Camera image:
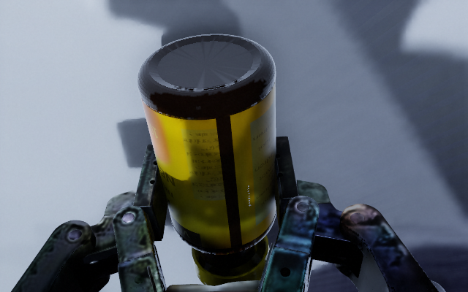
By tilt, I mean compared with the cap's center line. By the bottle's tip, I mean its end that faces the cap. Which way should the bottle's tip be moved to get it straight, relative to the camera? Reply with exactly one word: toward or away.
toward

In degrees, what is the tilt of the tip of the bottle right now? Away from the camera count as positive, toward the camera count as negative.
+2°

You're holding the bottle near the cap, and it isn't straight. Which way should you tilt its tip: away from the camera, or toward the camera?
toward

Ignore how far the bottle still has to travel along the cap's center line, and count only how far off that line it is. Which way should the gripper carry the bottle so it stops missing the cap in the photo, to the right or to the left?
It should carry it to the right.

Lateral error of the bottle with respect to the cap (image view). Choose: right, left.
Left
